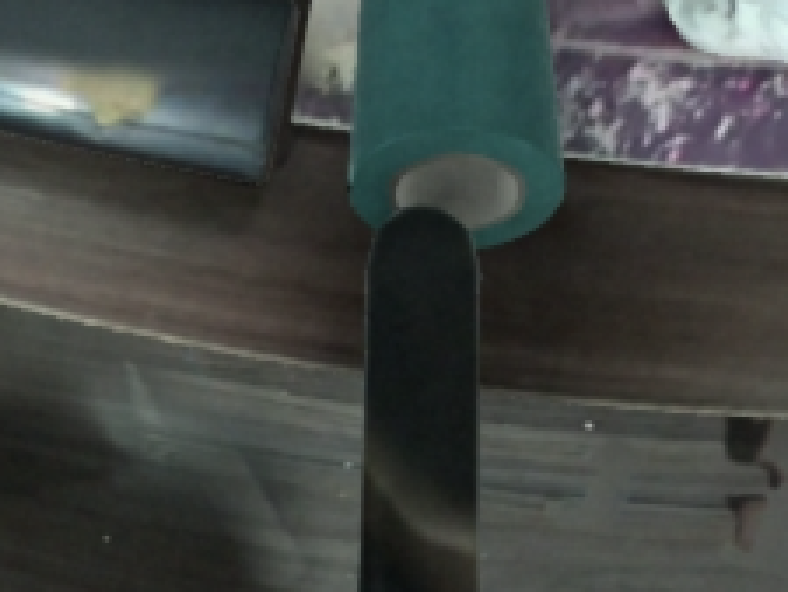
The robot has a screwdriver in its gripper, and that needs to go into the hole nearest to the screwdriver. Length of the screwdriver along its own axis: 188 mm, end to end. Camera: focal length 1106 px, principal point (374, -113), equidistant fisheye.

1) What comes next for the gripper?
Swing the screwdriver's tail end 15° to the near side, pivoting on its leading end. Shift the screwdriver 6 mm right. Then slide it straight in.
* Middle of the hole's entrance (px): (456, 194)
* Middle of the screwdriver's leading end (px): (423, 208)
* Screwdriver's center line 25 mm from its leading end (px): (422, 355)
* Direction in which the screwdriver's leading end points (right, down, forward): [0.02, -0.82, 0.58]
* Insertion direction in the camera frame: [0.03, -0.64, 0.77]
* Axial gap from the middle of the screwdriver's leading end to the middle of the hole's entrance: 3 mm
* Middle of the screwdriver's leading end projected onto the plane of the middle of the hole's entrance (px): (423, 193)
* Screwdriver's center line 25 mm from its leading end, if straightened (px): (422, 341)
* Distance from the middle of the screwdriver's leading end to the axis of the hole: 6 mm
